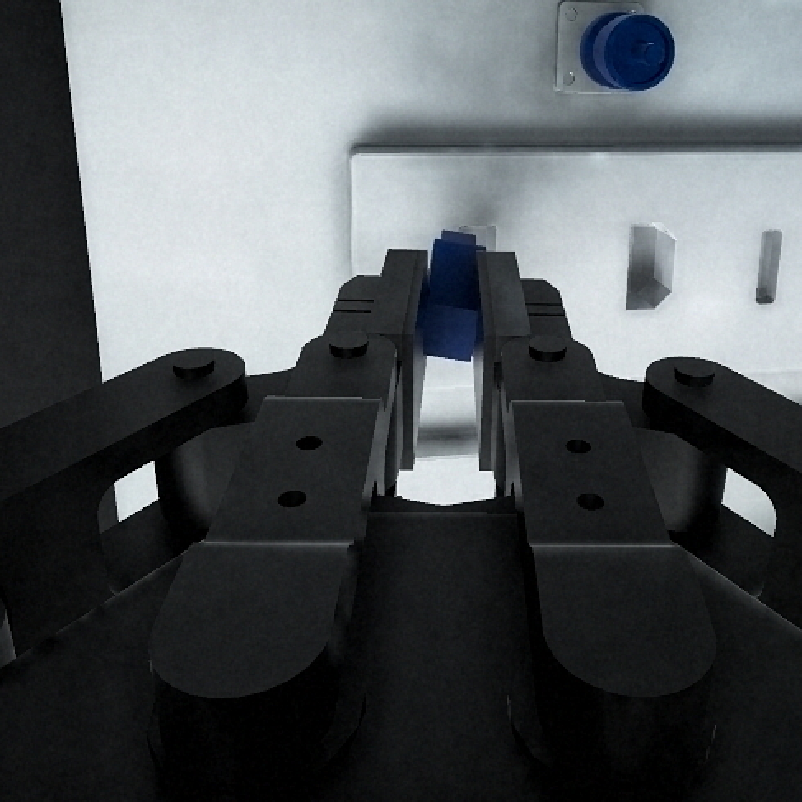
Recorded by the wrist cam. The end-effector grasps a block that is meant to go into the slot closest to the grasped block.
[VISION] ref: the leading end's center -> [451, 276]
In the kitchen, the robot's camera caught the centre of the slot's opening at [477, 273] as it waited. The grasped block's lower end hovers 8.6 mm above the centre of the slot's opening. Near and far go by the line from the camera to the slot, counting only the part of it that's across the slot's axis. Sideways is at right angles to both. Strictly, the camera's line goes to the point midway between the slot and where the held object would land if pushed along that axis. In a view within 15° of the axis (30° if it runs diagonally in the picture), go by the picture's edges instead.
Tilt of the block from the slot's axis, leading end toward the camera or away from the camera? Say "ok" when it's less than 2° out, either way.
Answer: ok

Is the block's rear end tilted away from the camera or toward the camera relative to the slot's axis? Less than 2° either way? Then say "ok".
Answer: ok

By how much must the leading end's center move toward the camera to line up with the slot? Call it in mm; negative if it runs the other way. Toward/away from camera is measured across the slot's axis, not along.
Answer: -5

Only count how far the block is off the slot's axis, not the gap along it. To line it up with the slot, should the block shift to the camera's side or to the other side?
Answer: the other side

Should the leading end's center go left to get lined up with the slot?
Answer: no

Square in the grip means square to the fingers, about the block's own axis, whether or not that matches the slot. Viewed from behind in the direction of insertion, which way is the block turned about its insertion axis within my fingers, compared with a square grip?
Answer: Clockwise

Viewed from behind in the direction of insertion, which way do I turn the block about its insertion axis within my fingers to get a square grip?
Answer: Anticlockwise

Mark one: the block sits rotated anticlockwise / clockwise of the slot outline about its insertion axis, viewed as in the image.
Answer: clockwise

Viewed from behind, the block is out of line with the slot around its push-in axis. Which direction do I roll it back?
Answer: Counterclockwise
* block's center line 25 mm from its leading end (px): [449, 330]
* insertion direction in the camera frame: [-0.20, -0.29, 0.94]
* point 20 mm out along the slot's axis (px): [496, 302]
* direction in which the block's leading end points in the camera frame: [-0.04, -0.39, 0.92]
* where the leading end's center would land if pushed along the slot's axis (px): [444, 264]
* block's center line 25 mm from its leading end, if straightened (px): [472, 316]
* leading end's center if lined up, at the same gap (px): [484, 285]
